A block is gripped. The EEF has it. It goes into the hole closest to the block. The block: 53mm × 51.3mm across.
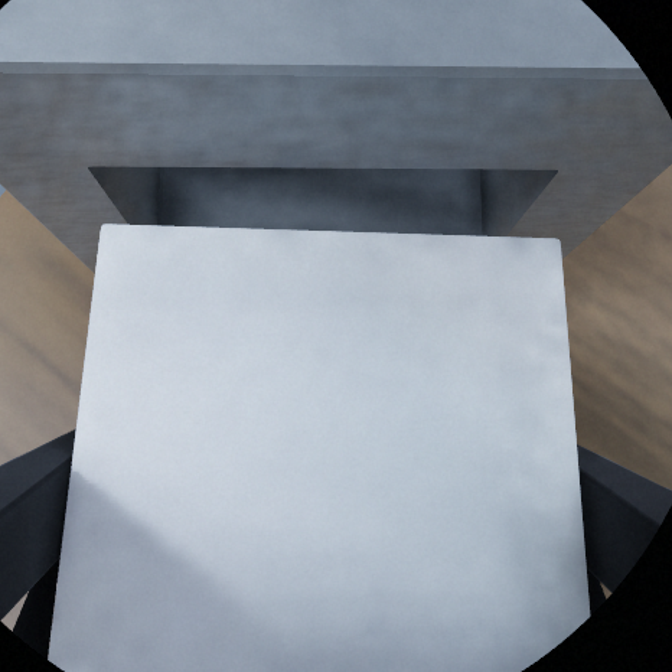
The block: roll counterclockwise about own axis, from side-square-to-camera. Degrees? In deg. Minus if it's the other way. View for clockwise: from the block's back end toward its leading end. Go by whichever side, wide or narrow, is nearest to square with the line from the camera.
-1
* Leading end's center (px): [325, 299]
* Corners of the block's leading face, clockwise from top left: [100, 218], [561, 233], [484, 356], [154, 347]
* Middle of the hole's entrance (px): [322, 223]
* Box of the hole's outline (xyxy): [86, 166, 559, 263]
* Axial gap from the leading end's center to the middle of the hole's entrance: 0.0121 m

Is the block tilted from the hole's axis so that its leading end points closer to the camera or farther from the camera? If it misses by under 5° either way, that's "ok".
Farther

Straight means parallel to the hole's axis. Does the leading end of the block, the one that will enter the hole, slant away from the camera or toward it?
away

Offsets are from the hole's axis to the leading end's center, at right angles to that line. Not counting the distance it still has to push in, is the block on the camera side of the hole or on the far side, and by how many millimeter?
On the camera side, 5.2 mm.

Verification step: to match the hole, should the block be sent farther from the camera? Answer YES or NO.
YES

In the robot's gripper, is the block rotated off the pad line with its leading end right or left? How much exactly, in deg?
0°
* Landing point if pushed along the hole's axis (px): [325, 214]
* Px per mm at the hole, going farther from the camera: 1.7

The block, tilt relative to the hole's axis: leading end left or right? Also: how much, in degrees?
1° right
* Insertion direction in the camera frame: [0.00, -0.97, 0.26]
